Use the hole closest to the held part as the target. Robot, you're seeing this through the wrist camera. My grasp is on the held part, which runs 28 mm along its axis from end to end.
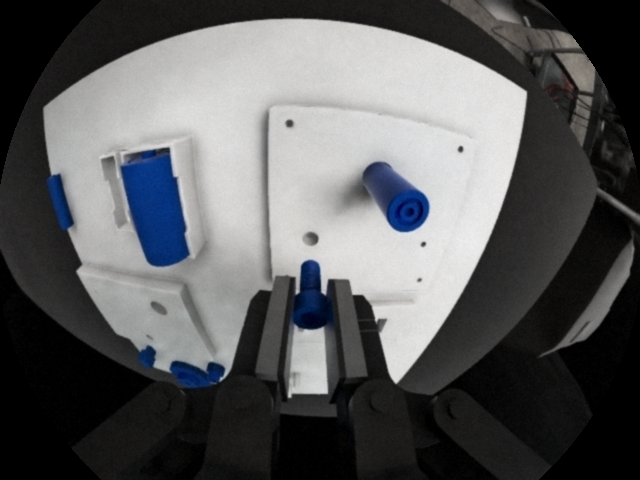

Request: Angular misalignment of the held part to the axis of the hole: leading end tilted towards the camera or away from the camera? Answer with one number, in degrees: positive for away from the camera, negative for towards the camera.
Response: 0.2
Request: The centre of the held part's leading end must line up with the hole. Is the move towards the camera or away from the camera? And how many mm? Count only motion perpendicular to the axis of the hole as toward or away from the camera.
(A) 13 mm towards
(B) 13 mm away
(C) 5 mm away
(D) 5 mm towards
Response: C
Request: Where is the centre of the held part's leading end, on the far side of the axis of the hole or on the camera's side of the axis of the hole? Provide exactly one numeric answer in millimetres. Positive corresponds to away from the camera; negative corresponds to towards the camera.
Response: -5
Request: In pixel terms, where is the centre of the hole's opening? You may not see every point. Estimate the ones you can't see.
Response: (310, 239)
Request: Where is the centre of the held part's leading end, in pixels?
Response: (310, 267)
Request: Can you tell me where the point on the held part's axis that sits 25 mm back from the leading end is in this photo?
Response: (310, 312)
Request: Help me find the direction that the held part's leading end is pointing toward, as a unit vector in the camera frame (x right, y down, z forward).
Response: [-0.03, -0.52, 0.85]
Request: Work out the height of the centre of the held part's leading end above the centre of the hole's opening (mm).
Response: 31 mm
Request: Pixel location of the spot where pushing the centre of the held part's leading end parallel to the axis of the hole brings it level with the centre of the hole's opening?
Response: (311, 231)
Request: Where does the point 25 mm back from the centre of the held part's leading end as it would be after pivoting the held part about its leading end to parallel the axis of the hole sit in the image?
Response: (310, 312)
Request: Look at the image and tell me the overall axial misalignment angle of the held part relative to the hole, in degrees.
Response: 0.4°
